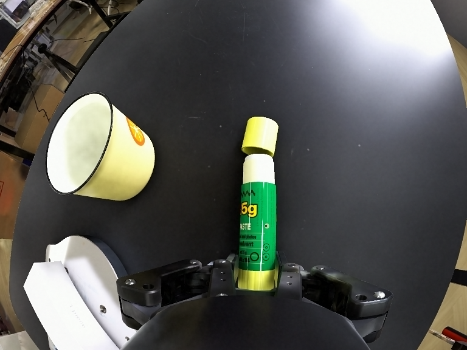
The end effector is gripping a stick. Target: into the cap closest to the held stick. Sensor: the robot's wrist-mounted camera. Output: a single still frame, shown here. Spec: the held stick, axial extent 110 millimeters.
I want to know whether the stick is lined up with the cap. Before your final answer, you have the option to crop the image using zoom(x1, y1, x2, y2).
zoom(190, 130, 350, 290)
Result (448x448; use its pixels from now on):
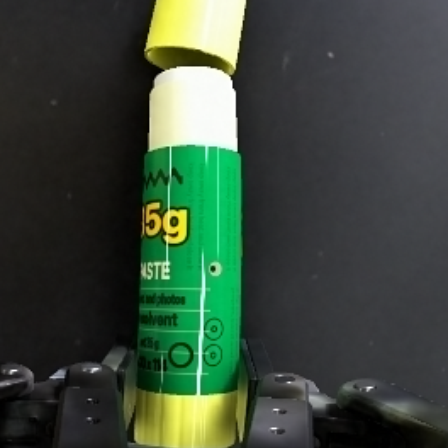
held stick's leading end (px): [192, 80]
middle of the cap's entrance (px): [189, 63]
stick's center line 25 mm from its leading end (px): [192, 157]
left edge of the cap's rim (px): [147, 55]
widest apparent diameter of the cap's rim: 83 px
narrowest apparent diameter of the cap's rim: 26 px
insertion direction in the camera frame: [0.21, -0.96, 0.19]
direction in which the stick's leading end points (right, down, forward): [0.04, -0.95, 0.30]
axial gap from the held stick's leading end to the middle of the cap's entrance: 6.7 mm
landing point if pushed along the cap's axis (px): [196, 61]
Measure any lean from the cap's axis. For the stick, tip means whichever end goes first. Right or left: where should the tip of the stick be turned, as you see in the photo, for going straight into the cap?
right
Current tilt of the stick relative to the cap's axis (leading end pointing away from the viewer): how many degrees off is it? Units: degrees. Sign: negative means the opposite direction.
+6
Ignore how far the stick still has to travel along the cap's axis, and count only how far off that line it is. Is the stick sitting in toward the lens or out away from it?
in
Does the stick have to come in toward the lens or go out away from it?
out
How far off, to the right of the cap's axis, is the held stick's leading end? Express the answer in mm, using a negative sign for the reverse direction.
+2.2
